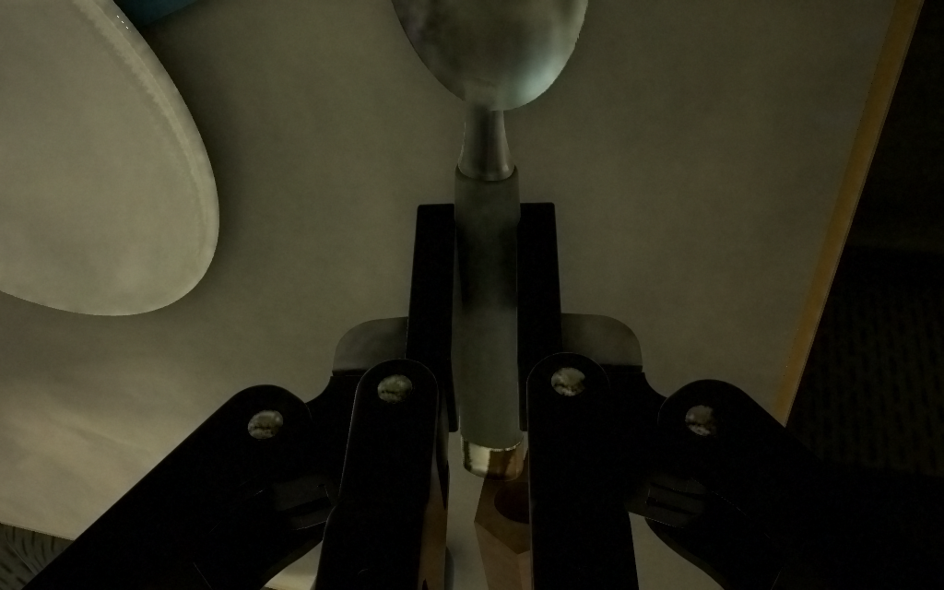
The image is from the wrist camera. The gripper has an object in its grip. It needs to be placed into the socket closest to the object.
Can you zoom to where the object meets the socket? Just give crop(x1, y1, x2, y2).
crop(360, 250, 660, 550)
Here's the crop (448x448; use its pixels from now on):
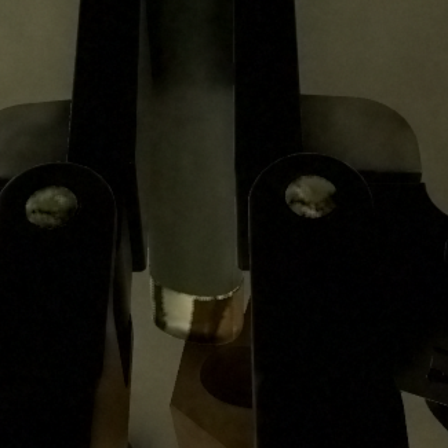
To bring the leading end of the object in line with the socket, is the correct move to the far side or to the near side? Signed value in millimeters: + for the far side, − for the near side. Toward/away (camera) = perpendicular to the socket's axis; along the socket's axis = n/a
-11
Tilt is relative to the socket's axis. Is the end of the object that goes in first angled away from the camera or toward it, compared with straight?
away
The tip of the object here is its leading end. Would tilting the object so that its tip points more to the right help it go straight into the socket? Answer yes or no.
yes
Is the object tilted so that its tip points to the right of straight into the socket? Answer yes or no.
no
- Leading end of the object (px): x=197, y=322
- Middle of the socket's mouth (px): x=250, y=377
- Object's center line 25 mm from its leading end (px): x=195, y=241
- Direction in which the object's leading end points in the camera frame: [0.03, 0.67, 0.74]
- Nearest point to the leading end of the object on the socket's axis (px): x=249, y=374
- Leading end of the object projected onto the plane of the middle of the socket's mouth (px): x=197, y=325
